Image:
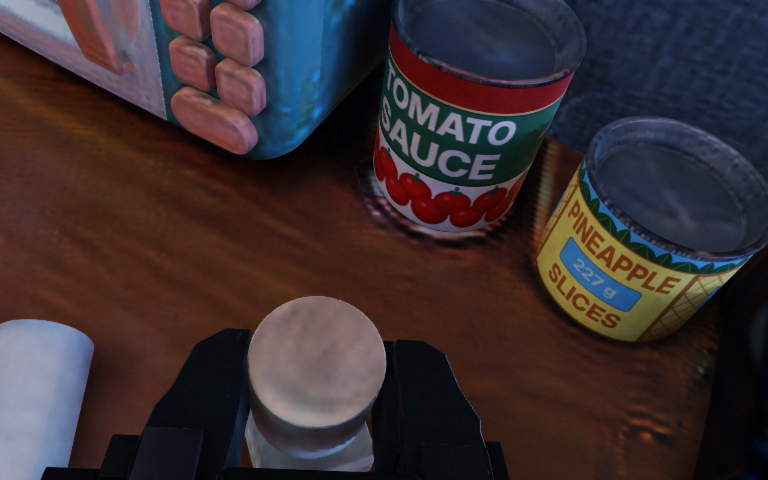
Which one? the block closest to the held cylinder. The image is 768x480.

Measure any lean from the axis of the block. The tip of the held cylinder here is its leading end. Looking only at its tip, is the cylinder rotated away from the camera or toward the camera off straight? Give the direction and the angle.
Away from the camera, 5°
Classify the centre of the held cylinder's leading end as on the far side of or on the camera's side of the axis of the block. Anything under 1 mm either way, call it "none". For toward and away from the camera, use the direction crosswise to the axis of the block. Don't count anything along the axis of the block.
camera's side
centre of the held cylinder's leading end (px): (310,398)
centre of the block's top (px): (308,421)
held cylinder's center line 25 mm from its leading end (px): (316,365)
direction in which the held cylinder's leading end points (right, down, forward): [-0.15, 0.50, 0.85]
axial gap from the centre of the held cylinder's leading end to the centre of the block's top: 21.6 mm
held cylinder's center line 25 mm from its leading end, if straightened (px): (315,354)
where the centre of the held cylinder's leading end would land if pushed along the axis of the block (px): (307,428)
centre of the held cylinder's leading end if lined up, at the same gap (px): (311,391)
